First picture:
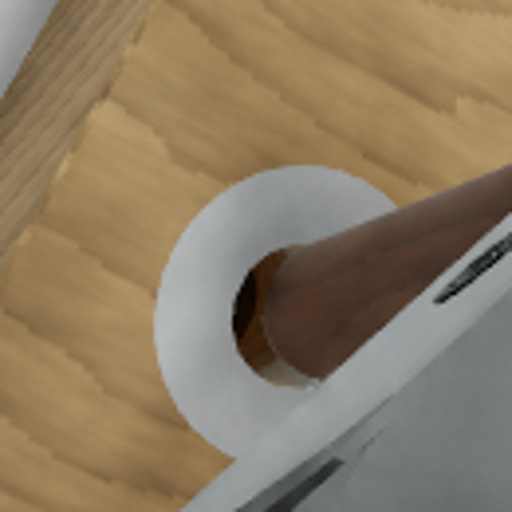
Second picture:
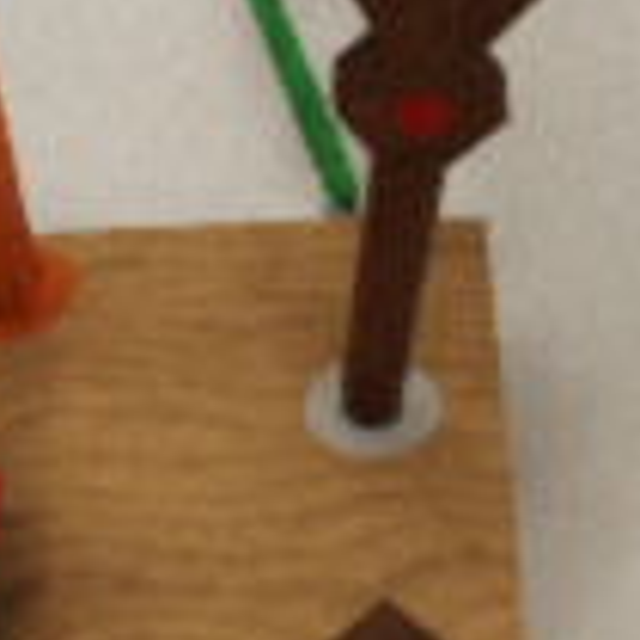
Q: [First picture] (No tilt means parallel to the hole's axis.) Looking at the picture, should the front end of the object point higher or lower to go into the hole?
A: higher

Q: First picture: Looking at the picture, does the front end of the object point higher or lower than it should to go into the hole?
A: lower

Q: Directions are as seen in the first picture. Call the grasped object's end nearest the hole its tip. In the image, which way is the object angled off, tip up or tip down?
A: Tip down
